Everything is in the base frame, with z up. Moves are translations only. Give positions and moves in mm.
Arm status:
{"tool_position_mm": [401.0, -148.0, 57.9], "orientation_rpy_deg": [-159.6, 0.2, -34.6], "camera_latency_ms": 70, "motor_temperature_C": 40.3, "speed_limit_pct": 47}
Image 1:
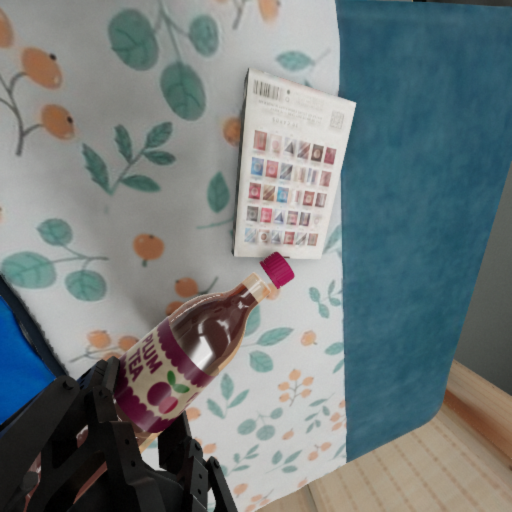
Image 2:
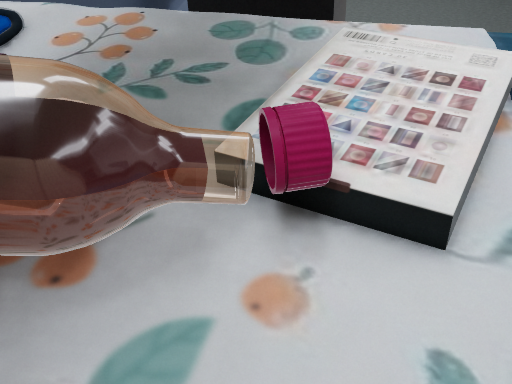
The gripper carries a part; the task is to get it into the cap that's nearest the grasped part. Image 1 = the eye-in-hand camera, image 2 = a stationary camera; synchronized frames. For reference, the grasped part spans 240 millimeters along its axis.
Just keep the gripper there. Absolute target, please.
[401.0, -148.0, 57.9]
